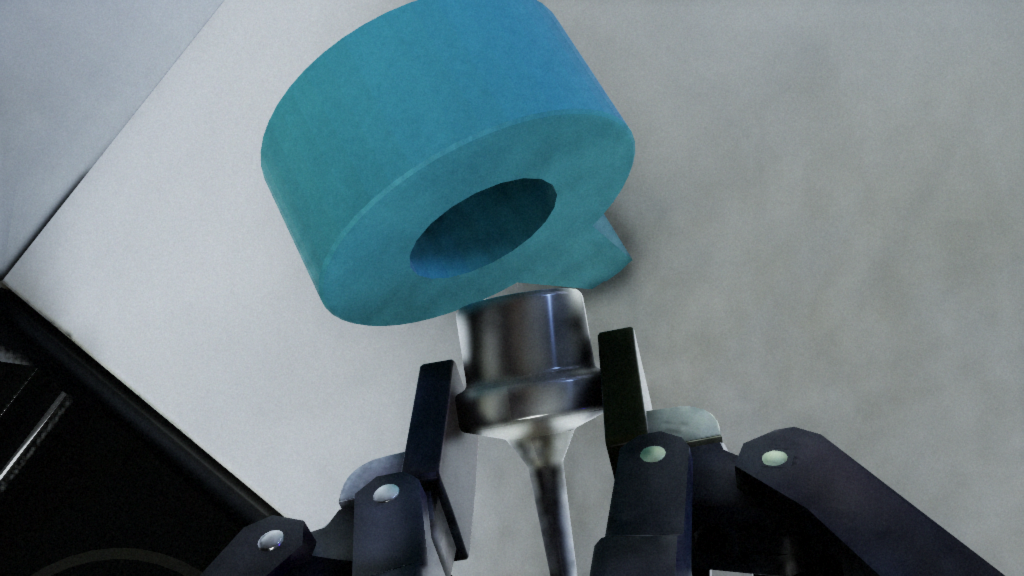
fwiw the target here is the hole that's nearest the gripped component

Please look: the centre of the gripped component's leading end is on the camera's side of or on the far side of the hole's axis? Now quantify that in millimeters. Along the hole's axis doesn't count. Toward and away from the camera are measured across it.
2.6 mm to the camera's side
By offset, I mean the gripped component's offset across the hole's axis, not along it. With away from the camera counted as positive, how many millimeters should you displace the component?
2.6 mm
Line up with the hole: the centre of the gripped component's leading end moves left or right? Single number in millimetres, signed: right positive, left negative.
+0.8
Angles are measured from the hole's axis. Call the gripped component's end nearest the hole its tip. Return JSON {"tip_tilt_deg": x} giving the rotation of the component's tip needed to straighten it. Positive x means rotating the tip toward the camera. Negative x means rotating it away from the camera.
{"tip_tilt_deg": -13}
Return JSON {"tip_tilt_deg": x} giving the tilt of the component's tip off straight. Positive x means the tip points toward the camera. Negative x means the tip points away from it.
{"tip_tilt_deg": 13}
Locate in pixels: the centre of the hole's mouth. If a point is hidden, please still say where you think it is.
(484, 230)
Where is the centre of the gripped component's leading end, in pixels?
(518, 299)
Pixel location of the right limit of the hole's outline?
(556, 190)
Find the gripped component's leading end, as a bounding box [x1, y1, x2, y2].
[454, 286, 581, 311]
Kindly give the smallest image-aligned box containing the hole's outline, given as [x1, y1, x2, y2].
[409, 178, 556, 278]
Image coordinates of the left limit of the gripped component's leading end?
(455, 310)
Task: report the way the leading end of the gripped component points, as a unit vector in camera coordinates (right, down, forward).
[-0.16, -0.98, 0.13]
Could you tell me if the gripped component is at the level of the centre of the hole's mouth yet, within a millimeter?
no
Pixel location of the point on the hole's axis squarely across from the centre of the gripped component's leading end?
(524, 301)
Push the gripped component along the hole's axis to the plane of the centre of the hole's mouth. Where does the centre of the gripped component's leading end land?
(478, 228)
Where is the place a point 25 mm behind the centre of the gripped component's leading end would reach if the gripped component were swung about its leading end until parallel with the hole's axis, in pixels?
(577, 406)
